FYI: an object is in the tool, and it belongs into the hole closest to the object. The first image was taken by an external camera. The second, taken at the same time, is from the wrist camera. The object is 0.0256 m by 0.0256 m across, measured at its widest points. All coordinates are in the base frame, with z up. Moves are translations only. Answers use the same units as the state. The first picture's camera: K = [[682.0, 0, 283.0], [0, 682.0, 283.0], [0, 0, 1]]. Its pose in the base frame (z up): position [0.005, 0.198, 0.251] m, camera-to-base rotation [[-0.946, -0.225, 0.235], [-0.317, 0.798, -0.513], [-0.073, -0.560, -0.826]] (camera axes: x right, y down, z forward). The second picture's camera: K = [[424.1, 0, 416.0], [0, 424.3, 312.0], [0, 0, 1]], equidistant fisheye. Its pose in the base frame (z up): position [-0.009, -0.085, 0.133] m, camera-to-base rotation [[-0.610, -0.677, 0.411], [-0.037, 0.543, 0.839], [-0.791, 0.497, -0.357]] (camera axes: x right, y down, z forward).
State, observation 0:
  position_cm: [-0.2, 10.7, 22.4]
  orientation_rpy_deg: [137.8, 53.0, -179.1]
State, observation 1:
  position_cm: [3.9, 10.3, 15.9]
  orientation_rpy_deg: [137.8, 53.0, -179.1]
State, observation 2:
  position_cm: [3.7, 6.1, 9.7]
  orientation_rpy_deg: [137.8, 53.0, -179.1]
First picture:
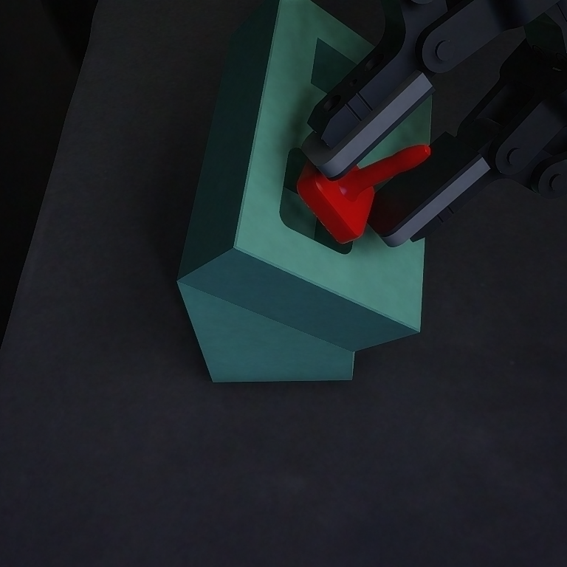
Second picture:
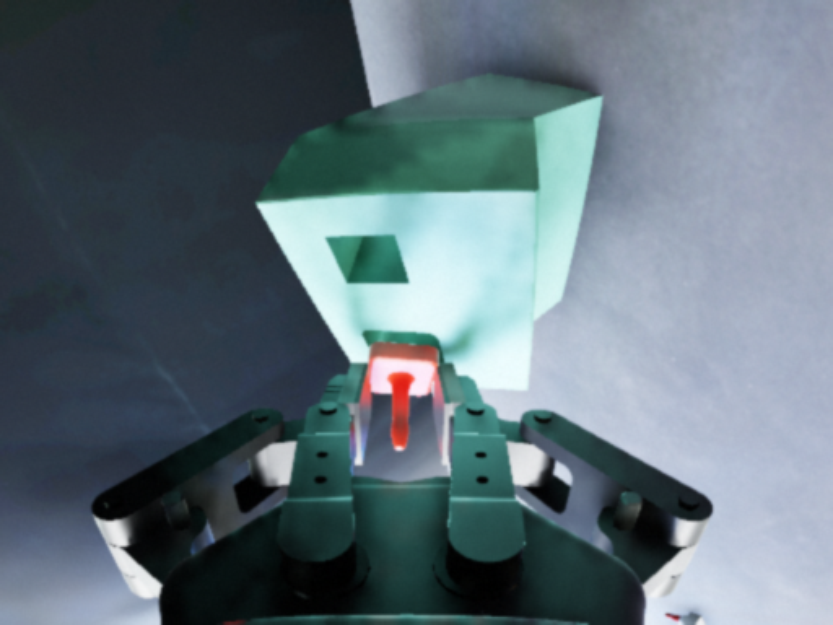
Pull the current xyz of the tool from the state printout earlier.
[3.7, 6.1, 9.7]

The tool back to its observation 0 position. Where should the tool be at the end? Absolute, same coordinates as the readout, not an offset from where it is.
[-0.2, 10.7, 22.4]
